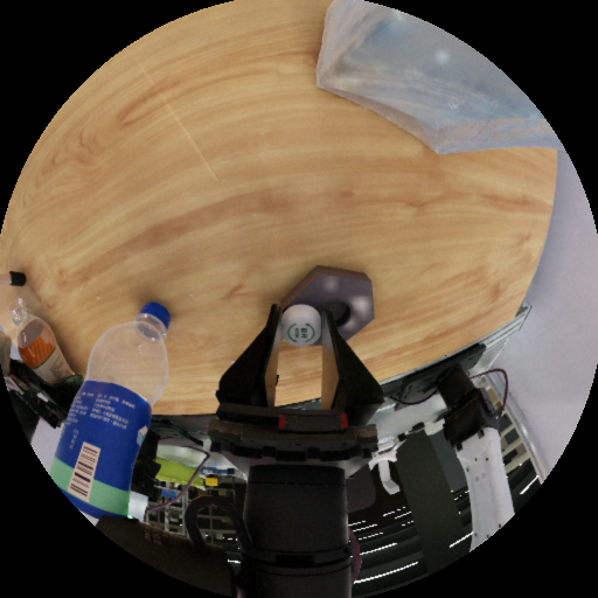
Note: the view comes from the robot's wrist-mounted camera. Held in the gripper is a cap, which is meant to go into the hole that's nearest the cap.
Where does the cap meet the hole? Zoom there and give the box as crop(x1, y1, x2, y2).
crop(220, 230, 410, 420)
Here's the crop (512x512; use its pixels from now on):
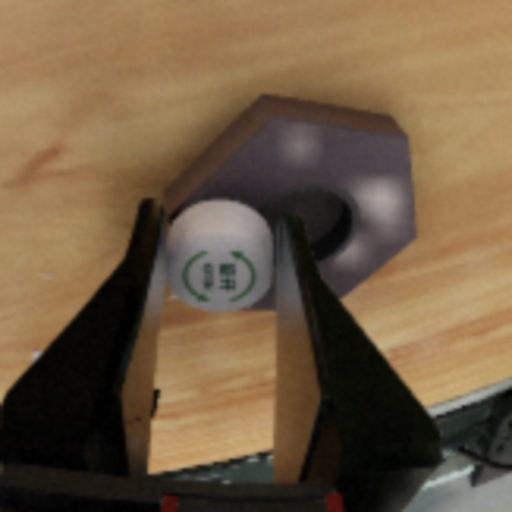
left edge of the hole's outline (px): (255, 246)

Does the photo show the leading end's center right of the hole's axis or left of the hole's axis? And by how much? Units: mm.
left, 25.2 mm

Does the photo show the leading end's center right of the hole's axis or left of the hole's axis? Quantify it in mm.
left, 25.2 mm
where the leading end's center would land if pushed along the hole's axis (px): (217, 233)
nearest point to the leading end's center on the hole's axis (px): (307, 239)
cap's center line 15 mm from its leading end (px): (219, 276)
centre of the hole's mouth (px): (304, 230)
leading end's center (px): (219, 242)

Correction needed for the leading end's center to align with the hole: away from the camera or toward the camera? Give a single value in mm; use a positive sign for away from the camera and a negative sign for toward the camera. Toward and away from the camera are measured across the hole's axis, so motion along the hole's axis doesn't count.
10.0

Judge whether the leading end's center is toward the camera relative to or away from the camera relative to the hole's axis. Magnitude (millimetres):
toward, 10.0 mm
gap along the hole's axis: 4.0 mm

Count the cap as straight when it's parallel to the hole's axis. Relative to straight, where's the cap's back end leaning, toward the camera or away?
It's leaning toward the camera.

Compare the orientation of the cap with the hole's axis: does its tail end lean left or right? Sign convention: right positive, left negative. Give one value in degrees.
-8

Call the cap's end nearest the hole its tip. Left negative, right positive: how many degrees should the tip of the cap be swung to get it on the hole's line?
-8°
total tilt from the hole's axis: 10°
